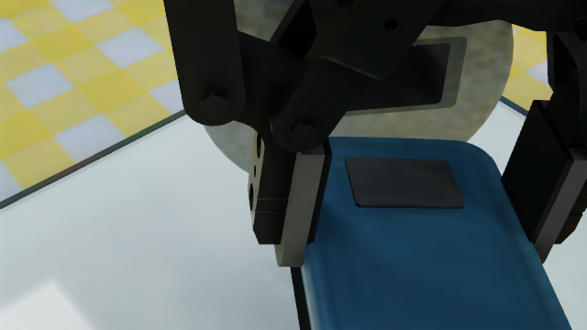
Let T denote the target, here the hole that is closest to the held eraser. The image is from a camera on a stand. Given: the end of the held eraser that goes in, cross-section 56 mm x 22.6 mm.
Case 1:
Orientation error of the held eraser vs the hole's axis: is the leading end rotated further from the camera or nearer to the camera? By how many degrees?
Further, 1 degree
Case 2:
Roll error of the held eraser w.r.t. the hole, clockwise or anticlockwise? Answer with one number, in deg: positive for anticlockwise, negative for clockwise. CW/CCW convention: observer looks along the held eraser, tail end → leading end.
-8
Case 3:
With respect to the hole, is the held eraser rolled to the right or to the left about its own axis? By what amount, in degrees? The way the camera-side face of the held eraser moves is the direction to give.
Right, 8 degrees
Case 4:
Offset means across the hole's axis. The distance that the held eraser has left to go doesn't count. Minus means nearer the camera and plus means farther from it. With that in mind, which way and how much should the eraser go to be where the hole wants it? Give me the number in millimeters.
-3.5 mm
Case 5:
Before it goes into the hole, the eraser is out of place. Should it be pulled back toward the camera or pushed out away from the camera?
Pulled back
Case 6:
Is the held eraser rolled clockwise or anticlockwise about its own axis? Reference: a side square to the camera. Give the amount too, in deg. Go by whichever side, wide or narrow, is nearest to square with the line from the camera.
Clockwise, 24 degrees
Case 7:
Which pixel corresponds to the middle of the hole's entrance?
(355,81)
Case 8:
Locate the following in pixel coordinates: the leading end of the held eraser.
(380,166)
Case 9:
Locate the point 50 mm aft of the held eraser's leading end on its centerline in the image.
(423,308)
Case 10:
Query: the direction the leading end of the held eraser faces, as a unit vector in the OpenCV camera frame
[-0.12, -0.66, 0.74]
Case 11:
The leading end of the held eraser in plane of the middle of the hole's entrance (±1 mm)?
No
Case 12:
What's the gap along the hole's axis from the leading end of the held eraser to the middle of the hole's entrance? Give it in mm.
34.8 mm
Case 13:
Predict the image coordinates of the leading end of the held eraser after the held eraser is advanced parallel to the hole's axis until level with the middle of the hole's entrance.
(358,89)
